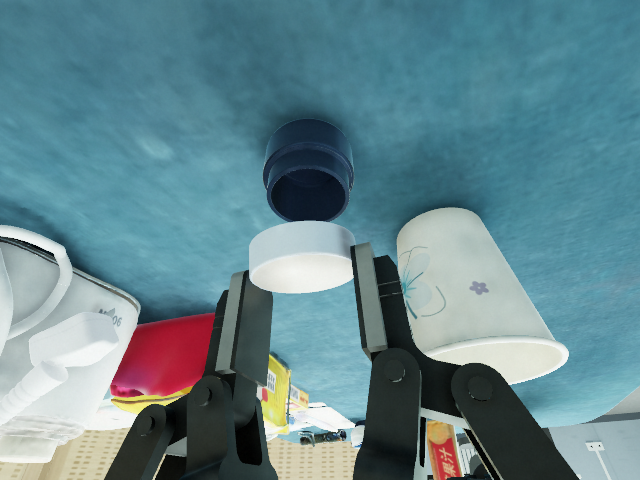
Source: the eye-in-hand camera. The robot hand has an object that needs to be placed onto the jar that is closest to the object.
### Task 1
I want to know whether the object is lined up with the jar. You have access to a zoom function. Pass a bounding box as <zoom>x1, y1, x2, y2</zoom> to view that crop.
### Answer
<zoom>200, 120, 380, 300</zoom>
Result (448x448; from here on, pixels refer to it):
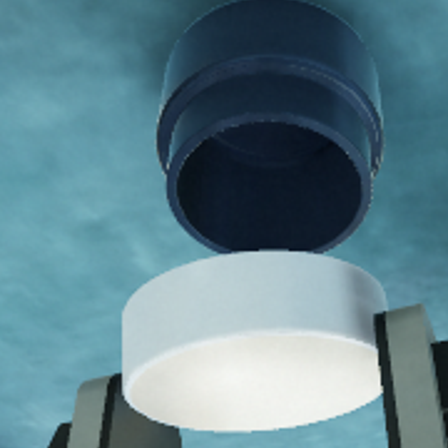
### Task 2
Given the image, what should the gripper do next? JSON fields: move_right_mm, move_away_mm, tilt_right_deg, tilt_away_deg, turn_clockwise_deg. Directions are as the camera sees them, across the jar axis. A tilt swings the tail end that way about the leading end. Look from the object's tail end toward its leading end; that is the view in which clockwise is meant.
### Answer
{"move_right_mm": 1.7, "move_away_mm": 0.0, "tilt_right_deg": -6, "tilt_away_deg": -12, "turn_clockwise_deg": 0}
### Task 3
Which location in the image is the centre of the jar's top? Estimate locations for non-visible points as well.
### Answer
[269, 195]
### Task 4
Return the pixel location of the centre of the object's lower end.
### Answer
[255, 315]
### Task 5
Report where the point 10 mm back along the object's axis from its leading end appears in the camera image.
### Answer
[260, 376]
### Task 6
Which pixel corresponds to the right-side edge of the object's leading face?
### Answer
[384, 307]
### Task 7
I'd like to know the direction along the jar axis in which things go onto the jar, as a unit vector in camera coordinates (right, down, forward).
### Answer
[-0.01, -0.78, 0.63]
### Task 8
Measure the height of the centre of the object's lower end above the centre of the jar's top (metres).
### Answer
0.027 m
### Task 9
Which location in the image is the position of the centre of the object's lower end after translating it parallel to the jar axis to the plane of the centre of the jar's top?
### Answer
[259, 195]
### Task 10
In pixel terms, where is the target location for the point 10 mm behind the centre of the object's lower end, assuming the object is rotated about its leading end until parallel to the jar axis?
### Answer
[254, 370]
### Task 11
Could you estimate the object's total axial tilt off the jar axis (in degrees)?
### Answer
14°
